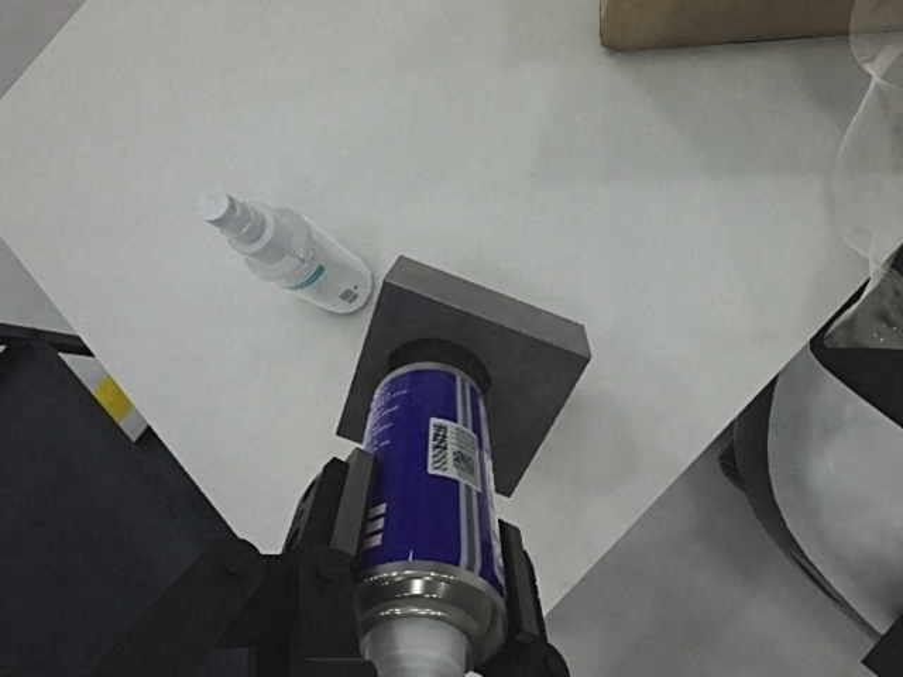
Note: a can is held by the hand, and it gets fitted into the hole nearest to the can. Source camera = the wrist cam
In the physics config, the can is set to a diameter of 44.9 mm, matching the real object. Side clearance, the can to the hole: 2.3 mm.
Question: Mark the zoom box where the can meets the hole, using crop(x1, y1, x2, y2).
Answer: crop(190, 147, 720, 677)
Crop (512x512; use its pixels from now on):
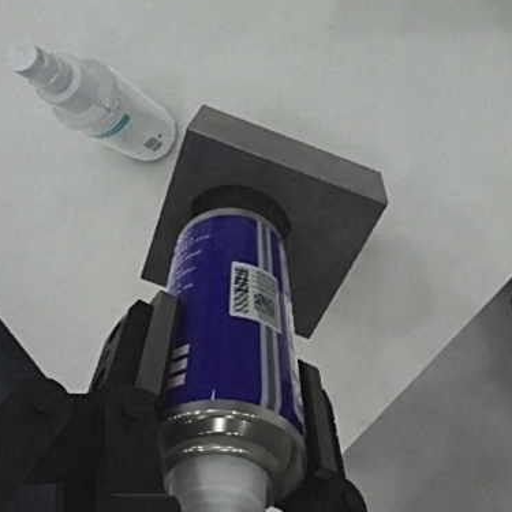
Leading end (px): (230, 252)
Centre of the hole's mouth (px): (236, 233)
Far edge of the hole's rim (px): (224, 275)
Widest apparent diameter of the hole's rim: 111 px
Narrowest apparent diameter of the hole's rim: 92 px
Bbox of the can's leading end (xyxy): [176, 207, 284, 294]
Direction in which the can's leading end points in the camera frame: [-0.01, -0.48, 0.88]
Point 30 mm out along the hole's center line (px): (224, 275)
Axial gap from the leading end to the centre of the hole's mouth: 17.9 mm
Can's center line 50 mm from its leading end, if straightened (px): (205, 342)
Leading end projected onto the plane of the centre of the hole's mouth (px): (237, 229)
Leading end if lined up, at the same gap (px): (229, 257)

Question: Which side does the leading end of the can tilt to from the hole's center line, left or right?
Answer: Left

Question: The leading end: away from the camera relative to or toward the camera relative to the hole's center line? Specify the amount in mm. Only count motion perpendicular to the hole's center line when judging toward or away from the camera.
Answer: Toward, 2.2 mm

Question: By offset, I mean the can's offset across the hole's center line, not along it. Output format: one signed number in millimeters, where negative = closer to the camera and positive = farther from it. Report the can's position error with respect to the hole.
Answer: -2.2
